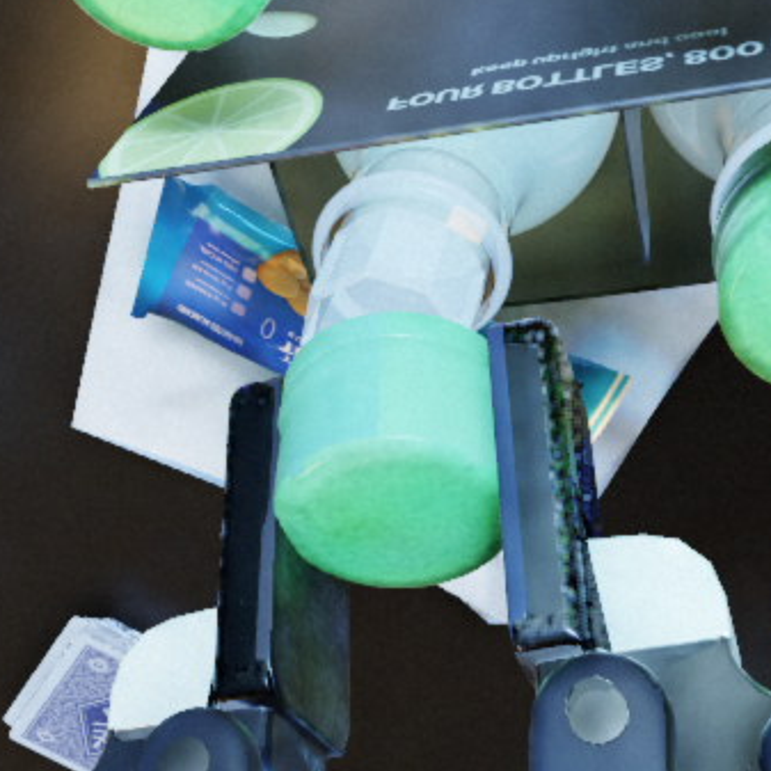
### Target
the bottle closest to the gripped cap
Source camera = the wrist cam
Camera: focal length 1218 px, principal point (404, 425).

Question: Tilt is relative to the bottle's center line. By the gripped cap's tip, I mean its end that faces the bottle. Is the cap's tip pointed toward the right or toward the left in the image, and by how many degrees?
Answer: Toward the left, 11.1°
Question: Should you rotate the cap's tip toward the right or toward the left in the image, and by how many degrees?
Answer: Toward the right, 11.1°
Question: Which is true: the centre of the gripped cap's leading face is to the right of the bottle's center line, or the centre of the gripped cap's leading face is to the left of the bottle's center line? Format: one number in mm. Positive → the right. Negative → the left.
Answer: 3.9
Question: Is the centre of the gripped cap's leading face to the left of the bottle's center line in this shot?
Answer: no
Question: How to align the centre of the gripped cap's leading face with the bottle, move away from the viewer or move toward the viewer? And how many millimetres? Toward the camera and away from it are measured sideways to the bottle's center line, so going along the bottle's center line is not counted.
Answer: away, 2.8 mm
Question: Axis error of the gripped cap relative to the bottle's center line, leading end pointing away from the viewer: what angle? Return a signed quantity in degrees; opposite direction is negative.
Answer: -5.1
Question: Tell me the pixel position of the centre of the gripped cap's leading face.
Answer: (400, 397)
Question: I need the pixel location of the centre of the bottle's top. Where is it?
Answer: (383, 341)
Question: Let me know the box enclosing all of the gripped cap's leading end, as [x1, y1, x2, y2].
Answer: [284, 310, 517, 472]
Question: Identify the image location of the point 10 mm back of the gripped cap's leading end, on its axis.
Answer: (397, 466)
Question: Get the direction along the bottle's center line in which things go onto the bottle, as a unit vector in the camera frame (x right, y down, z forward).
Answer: [0.19, -0.63, 0.75]
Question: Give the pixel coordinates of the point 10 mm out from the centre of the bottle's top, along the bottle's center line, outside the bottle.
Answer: (365, 392)
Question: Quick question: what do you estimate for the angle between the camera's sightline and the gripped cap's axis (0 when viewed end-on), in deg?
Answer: 46.3°
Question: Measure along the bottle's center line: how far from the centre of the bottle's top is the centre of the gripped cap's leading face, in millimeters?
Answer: 12.2 mm
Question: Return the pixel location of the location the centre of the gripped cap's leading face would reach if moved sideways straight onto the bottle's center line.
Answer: (361, 404)
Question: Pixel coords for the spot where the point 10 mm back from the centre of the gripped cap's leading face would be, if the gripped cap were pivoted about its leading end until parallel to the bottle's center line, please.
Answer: (381, 455)
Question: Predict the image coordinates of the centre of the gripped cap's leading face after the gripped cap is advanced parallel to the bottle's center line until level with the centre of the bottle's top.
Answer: (420, 333)
